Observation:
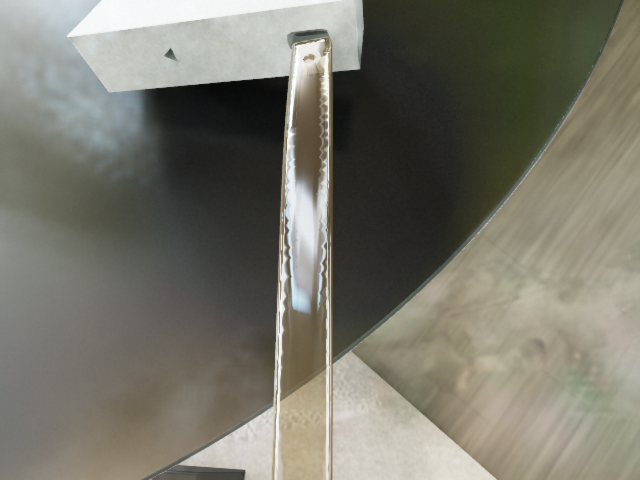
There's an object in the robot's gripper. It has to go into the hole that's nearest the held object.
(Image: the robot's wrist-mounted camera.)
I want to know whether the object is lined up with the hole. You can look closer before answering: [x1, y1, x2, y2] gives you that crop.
[250, 10, 380, 140]
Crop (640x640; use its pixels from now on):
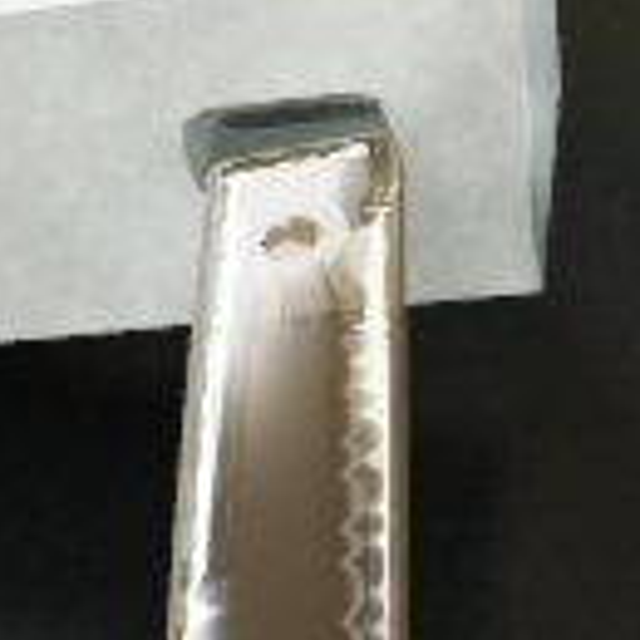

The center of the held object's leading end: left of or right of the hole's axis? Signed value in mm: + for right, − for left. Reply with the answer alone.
1.8

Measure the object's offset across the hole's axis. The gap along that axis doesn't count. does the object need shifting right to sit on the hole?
no

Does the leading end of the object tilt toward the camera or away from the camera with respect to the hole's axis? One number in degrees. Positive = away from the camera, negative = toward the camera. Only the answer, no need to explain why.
-2

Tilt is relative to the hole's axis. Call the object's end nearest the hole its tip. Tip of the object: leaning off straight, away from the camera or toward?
Toward

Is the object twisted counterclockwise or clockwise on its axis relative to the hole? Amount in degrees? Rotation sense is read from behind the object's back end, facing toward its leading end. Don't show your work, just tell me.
2 degrees counterclockwise

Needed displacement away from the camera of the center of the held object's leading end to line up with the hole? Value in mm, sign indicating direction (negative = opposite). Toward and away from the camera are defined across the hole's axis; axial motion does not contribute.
-0.2

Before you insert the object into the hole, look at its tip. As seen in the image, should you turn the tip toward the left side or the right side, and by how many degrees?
The right side, 7 degrees
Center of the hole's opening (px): (286, 146)
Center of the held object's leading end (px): (305, 168)
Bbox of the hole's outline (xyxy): [183, 91, 392, 197]
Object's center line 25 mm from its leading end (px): (299, 376)
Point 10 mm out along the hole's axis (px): (269, 214)
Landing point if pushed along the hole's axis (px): (308, 156)
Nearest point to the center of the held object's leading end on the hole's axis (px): (283, 158)
